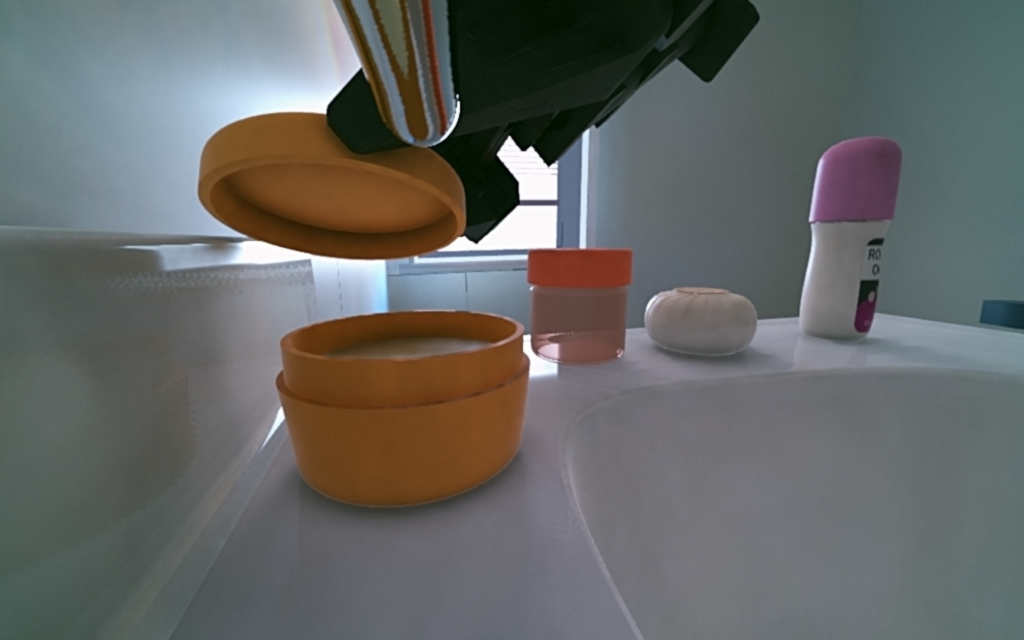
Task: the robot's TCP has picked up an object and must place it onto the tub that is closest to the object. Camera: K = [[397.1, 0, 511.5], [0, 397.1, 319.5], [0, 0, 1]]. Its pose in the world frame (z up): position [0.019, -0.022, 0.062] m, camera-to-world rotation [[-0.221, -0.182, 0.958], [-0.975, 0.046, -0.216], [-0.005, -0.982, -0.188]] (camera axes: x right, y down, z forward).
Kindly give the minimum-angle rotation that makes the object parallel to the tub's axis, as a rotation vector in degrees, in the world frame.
[-2, -21, 0]
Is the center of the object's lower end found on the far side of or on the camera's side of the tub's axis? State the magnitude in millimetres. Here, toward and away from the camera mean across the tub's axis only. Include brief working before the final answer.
Bottom at [347, 224], tub at [410, 328]
Gap along the axis ≈ 30.7 mm
Pushed straight on, it lands at [355, 321]
Its miss has a component of 10.8 px away from the camera
Scale that way ≈ 0.61 px/mm
Offset = 10.8 / 0.61 = 17.7 mm
Answer: 17.7 mm to the far side
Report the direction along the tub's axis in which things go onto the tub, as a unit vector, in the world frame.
[0.00, 0.00, -1.00]
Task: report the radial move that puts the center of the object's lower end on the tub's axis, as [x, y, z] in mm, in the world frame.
[-16.0, -17.8, 0.0]
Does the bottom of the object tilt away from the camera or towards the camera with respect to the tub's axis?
Towards
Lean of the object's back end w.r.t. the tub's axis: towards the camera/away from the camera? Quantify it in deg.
20° away
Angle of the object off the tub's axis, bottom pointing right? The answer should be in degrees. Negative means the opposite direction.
-4
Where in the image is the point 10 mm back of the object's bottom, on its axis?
[348, 194]
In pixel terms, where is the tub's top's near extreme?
[423, 359]
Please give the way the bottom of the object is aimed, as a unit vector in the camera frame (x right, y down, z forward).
[0.05, 0.98, -0.17]
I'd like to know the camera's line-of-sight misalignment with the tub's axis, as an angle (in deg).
78
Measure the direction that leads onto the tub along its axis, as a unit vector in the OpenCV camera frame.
[0.00, 0.98, 0.19]
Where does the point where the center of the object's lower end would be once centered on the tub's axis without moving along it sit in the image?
[404, 221]
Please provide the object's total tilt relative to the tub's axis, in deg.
21
